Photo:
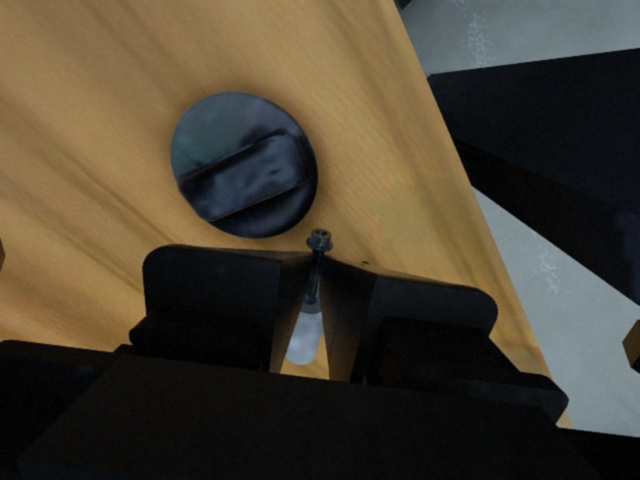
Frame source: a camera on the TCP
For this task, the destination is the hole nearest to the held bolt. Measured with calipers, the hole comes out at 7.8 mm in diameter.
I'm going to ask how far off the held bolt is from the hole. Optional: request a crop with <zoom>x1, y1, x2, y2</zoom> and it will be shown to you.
<zoom>260, 240, 360, 340</zoom>
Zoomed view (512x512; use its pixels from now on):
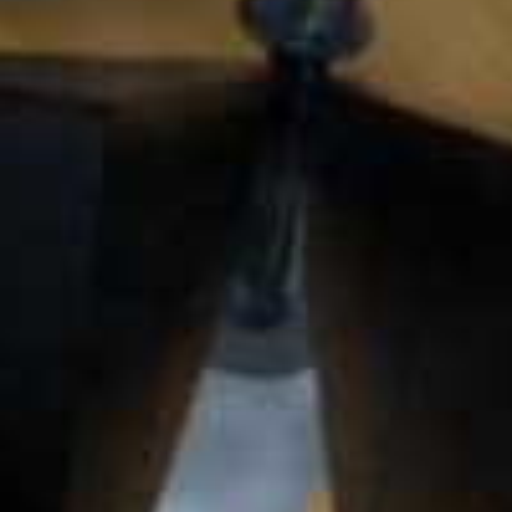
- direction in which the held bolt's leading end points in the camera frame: [-0.15, 0.87, 0.47]
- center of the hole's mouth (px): (254, 303)
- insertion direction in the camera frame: [-0.15, 0.84, 0.53]
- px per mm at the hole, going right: 9.6
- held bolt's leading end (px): (262, 272)
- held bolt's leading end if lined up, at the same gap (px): (257, 284)
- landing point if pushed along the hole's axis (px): (259, 290)
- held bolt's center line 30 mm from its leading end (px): (305, 24)
